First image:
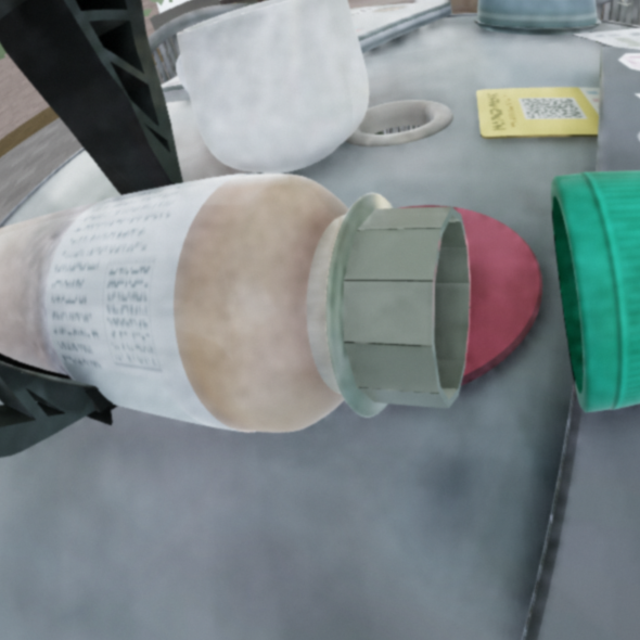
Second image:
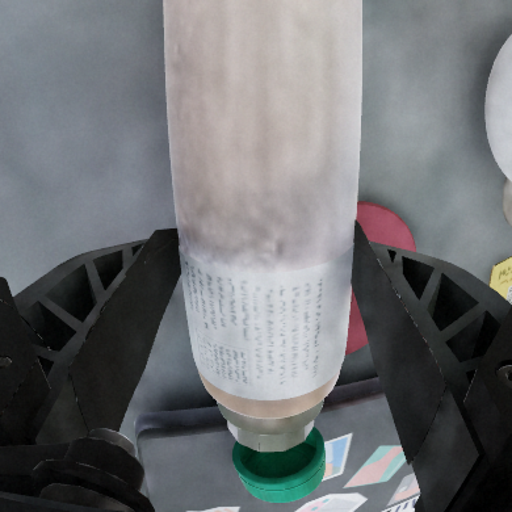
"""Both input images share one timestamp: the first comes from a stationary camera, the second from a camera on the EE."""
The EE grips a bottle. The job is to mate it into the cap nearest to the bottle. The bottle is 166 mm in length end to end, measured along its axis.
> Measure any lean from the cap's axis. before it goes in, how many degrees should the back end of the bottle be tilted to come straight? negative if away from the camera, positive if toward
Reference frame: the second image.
-5°

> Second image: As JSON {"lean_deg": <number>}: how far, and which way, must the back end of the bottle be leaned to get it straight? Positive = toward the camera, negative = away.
{"lean_deg": -5}

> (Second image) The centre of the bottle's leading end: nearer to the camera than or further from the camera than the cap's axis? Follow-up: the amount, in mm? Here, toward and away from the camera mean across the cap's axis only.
Nearer, 0.3 mm

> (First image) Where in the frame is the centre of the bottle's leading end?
(455, 307)

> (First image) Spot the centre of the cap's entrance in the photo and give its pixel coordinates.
(567, 294)

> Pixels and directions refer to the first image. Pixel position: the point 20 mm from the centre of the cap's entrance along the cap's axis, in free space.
(454, 309)

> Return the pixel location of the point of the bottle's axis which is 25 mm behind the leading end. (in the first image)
(326, 304)

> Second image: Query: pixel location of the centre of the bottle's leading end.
(270, 419)

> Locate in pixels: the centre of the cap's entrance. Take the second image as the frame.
(277, 448)

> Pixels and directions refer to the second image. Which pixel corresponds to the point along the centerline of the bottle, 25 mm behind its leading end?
(269, 376)

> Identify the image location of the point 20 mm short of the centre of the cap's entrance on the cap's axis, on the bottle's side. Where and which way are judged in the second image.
(269, 418)

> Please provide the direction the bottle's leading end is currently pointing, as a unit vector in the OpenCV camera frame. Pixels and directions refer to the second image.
[0.01, 0.95, 0.31]

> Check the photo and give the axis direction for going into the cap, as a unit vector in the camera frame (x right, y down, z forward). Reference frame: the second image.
[0.16, 0.95, 0.25]

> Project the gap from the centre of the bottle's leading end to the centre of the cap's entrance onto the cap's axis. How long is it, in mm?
19.7 mm

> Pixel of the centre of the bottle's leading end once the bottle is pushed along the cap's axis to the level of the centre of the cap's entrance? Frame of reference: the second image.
(278, 448)

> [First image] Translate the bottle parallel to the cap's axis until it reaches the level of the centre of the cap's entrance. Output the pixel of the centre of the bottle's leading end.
(567, 292)

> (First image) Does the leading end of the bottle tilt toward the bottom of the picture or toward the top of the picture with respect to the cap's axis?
Down

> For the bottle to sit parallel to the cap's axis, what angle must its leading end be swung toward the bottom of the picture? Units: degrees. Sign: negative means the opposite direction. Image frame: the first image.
-9
